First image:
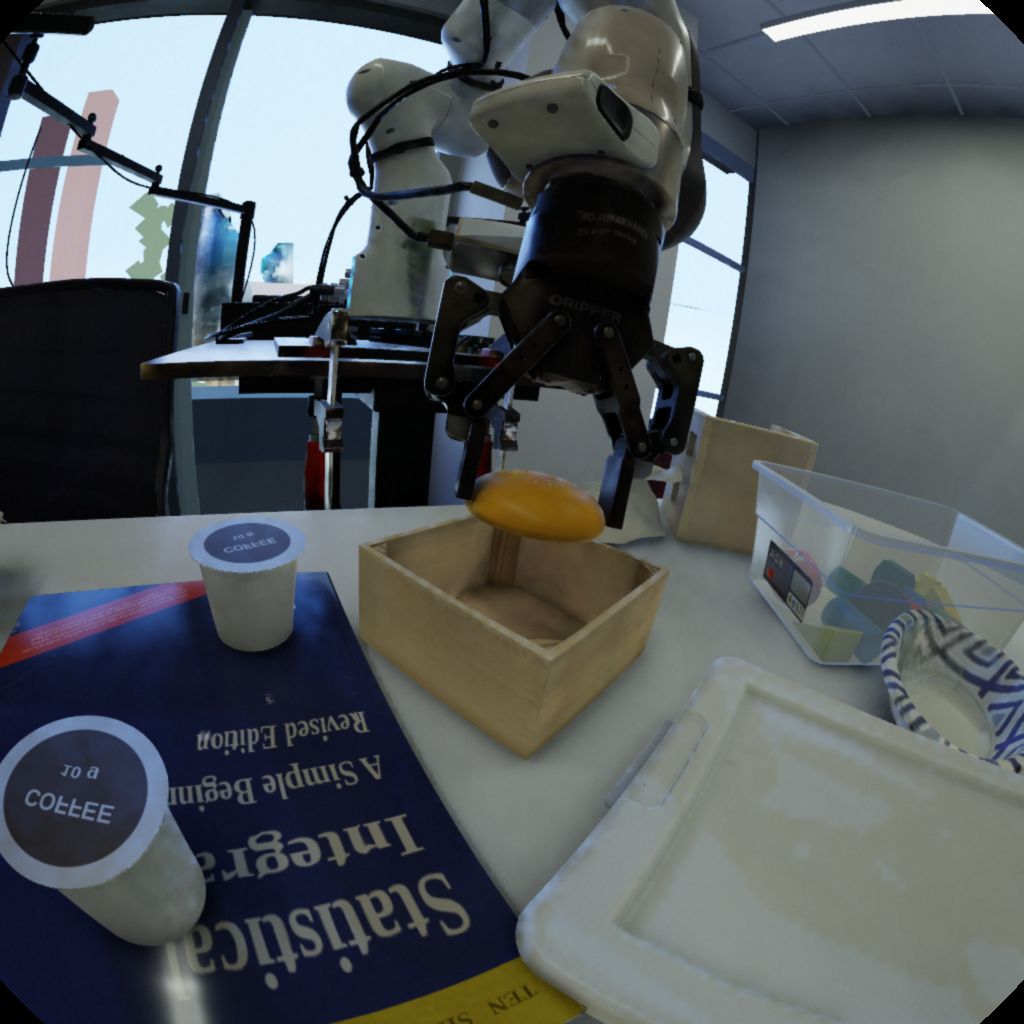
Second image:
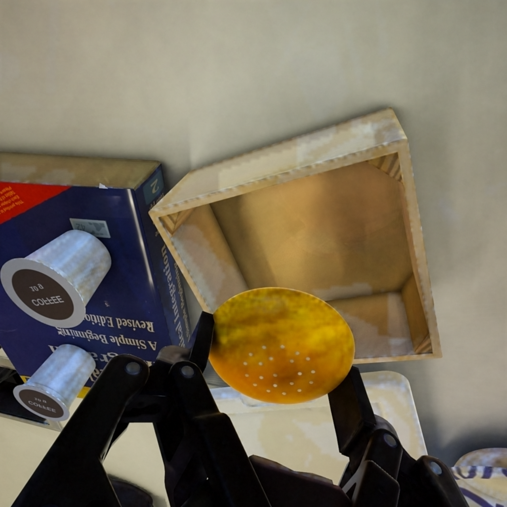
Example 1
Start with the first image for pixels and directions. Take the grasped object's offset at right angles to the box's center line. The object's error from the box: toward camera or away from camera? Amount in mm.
Toward camera, 13 mm.

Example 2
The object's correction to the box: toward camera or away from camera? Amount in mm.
Away from camera, 13 mm.

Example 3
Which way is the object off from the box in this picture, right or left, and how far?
Right, 2 mm

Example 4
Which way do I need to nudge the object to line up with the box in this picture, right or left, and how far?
Left, 2 mm

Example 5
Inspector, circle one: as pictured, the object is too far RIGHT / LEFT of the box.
Right

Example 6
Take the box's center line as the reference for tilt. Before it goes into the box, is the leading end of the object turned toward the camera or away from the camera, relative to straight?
toward

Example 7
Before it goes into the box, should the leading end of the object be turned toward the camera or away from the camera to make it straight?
away

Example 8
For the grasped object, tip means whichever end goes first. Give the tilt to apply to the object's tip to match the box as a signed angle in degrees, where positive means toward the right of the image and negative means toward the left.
+3°
